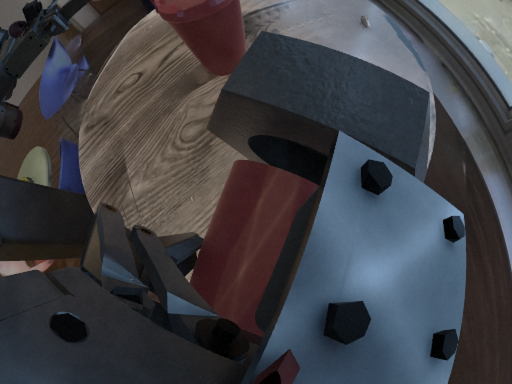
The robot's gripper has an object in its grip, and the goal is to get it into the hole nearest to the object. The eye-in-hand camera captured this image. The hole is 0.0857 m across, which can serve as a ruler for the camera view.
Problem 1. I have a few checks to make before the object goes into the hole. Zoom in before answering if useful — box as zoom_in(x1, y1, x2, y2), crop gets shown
zoom_in(230, 70, 500, 340)
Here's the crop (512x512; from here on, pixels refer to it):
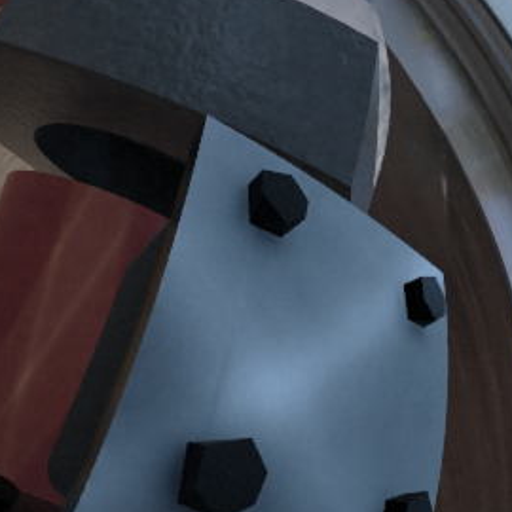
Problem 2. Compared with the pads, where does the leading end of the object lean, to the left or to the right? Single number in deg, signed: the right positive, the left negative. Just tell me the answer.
0
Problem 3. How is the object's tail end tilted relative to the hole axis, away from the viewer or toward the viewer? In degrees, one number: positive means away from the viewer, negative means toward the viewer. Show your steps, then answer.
If it were straight, the object would be seen about 82° from end-on
It's seen about 79° from end-on
Its tail end leans 82 - 79 = 3° toward the viewer, so its leading end points away from the viewer
Final answer: -3
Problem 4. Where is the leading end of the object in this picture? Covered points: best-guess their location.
(124, 236)
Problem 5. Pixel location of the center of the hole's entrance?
(146, 192)
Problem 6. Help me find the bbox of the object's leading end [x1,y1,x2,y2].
[7, 170, 249, 289]
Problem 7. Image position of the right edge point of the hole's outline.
(256, 245)
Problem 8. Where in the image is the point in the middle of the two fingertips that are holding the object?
(43, 385)
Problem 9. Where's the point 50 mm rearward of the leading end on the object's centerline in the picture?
(57, 379)
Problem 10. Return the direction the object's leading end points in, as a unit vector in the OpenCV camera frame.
[0.43, -0.89, 0.13]
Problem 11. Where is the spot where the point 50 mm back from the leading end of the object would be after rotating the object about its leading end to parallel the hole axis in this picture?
(55, 376)
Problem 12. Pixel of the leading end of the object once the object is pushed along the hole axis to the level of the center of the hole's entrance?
(147, 187)
